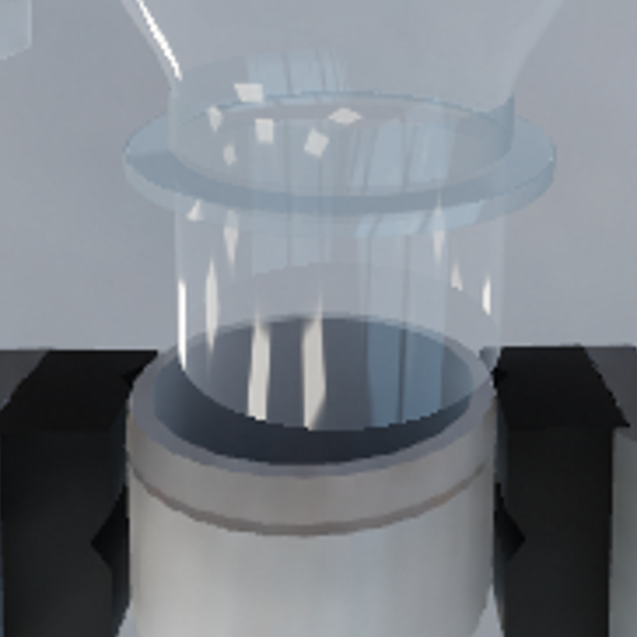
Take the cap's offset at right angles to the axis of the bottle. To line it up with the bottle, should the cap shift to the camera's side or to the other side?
the camera's side
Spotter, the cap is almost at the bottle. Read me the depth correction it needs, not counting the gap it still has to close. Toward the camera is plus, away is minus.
+3.1 mm
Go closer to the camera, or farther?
Closer.
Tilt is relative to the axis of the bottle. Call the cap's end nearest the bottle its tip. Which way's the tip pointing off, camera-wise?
Away from the camera.
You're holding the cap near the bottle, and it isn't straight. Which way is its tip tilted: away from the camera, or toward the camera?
away
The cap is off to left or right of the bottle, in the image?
Left
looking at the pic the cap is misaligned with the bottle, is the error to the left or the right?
to the left
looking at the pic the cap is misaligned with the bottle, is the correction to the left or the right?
to the right
